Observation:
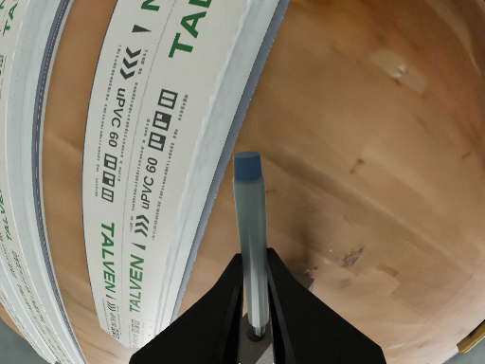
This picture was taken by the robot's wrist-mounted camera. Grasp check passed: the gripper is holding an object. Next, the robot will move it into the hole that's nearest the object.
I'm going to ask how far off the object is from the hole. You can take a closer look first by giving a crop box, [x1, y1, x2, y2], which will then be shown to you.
[210, 264, 310, 364]
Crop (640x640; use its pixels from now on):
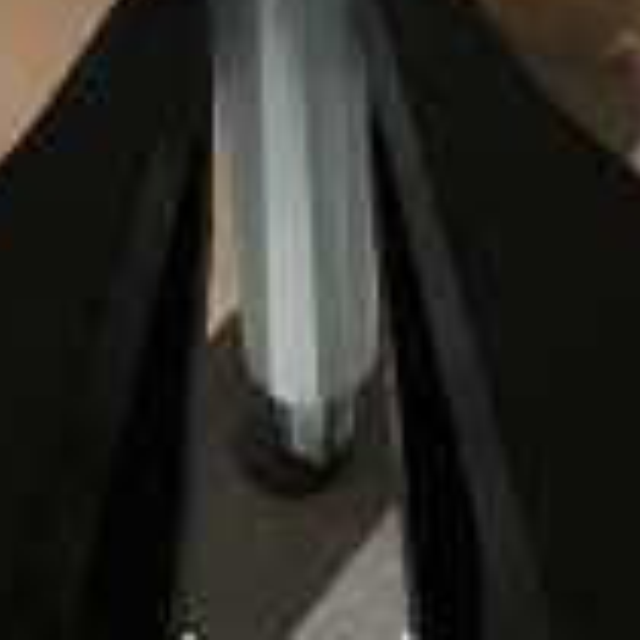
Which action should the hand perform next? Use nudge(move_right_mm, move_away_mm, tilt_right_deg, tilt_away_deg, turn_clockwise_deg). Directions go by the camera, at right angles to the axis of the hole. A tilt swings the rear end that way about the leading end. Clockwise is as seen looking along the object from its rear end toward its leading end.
nudge(-2.4, 4.7, 0, -1, 0)
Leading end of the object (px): (317, 460)
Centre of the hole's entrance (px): (295, 446)
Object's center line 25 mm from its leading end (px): (310, 347)
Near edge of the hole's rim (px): (298, 499)
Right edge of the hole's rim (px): (358, 442)
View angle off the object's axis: 29°
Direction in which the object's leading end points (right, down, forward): [0.08, 0.93, 0.37]
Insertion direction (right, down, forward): [0.08, 0.92, 0.39]
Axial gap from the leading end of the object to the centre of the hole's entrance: 4.7 mm
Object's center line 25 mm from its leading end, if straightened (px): (311, 351)
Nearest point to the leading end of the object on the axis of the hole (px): (294, 428)
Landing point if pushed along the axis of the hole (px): (318, 478)
